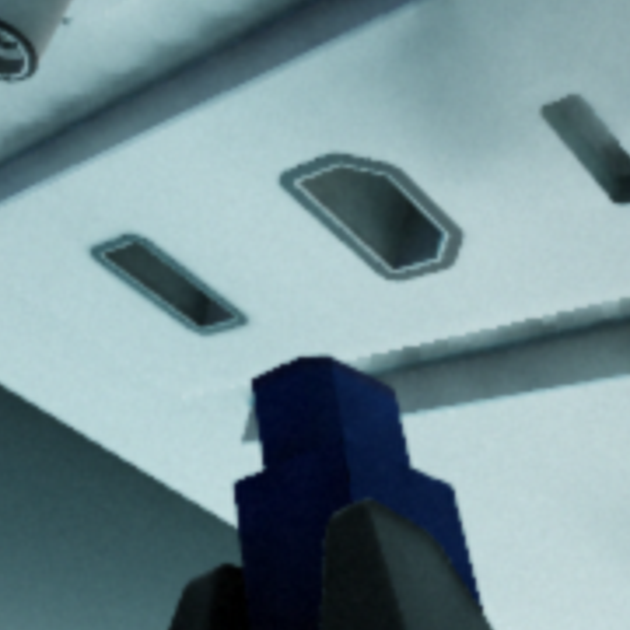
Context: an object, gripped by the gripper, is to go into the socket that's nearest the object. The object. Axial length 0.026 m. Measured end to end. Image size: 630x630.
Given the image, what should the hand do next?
Swing the object's back end 21 deg to the left, pivoting on its leading end. Move the object 1.2 mm to the right and 1.5 mm away from the viewer. Then slide it straight in.
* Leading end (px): (330, 386)
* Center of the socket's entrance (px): (380, 217)
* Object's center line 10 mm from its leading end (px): (348, 481)
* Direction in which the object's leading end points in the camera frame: [-0.15, -0.82, 0.55]
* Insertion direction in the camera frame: [0.22, -0.78, 0.58]
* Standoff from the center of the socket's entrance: 23.5 mm
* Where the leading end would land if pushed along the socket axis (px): (371, 208)
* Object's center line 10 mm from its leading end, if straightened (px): (309, 478)
